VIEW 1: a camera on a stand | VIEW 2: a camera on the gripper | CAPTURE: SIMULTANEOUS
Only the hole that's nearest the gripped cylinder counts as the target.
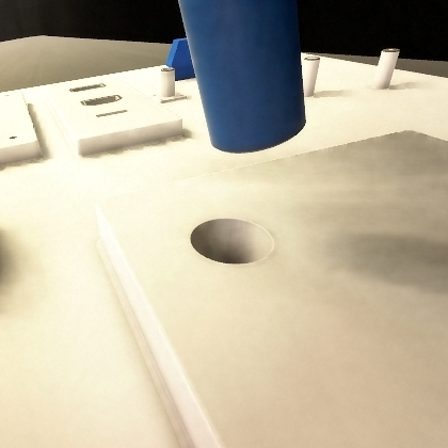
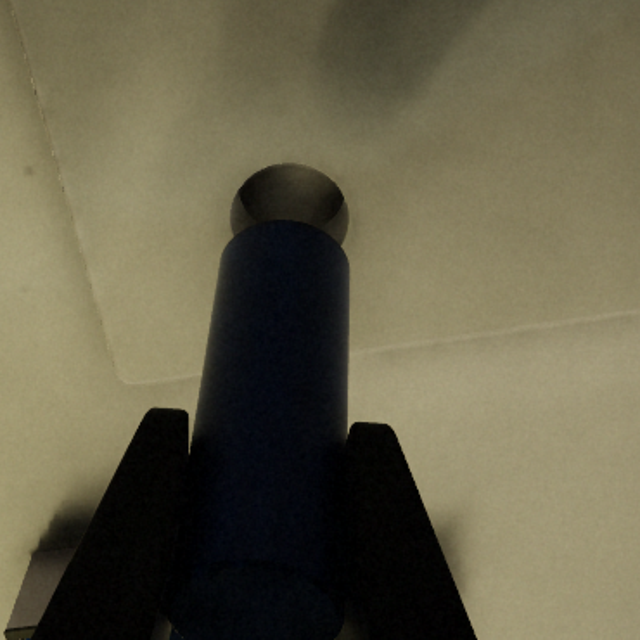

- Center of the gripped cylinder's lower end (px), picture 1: (256, 132)
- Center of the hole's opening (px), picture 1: (230, 238)
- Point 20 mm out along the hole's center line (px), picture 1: (238, 151)
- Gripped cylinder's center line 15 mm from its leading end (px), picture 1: (242, 46)
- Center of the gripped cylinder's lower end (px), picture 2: (284, 269)
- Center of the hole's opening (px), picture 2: (289, 219)
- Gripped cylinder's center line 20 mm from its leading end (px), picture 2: (274, 385)
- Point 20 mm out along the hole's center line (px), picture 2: (285, 280)
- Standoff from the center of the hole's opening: 23 mm
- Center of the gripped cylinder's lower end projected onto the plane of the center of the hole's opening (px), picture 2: (290, 200)
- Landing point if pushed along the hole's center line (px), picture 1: (244, 237)
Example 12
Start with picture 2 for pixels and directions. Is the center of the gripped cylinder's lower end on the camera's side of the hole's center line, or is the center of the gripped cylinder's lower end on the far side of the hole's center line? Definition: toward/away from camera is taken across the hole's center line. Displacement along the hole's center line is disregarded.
Camera's side
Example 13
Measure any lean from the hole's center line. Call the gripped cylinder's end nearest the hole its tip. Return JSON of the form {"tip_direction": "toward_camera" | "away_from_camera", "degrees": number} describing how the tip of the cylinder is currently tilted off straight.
{"tip_direction": "toward_camera", "degrees": 14}
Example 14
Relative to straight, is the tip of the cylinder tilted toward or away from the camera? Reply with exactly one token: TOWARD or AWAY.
TOWARD
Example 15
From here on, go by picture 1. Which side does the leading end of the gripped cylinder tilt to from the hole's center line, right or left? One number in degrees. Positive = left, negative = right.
-14
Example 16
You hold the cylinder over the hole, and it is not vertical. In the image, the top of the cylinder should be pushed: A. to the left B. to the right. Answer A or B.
B
